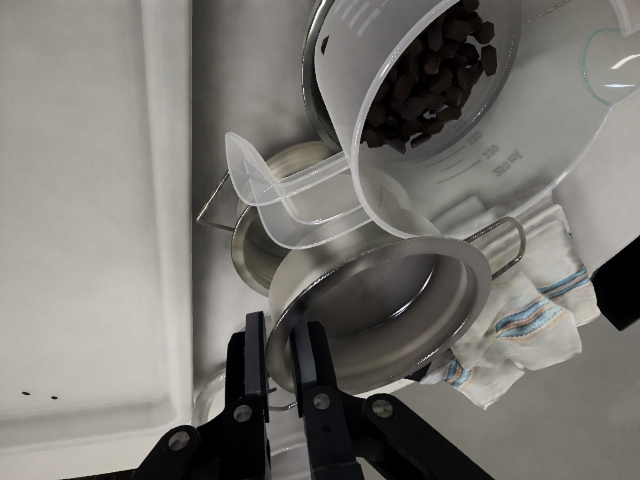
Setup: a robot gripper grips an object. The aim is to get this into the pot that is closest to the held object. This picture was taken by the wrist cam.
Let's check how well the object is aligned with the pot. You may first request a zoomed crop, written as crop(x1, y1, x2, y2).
crop(130, 40, 470, 380)
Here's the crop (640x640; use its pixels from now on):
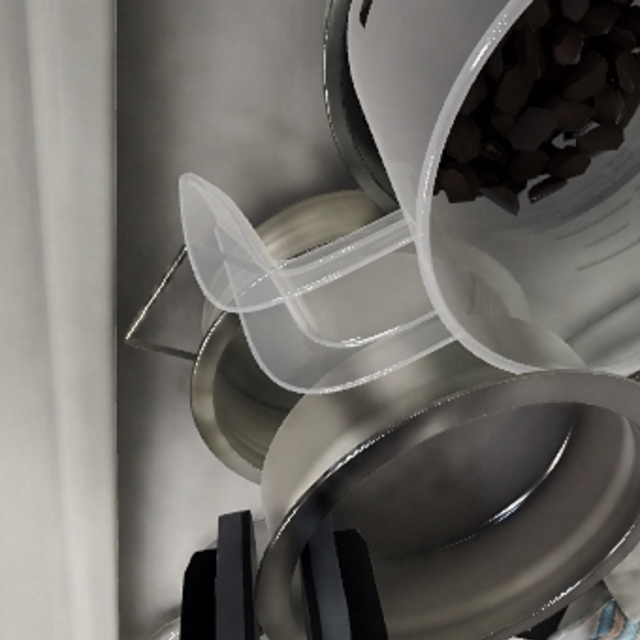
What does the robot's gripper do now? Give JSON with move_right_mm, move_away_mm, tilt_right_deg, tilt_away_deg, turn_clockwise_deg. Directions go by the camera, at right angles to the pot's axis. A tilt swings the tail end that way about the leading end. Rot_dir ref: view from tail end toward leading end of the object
{"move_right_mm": -8.0, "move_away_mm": 2.1, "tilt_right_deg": -5, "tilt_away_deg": 1, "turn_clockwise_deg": 0}
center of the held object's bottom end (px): x=427, y=452
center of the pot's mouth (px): x=369, y=386
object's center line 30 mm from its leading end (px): x=479, y=549
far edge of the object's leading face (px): x=457, y=537
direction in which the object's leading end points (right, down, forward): [-0.31, -0.63, 0.72]
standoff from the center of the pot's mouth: 30.5 mm
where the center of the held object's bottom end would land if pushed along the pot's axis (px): x=394, y=371
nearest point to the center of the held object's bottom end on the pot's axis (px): x=399, y=468
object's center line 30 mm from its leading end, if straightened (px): x=469, y=554
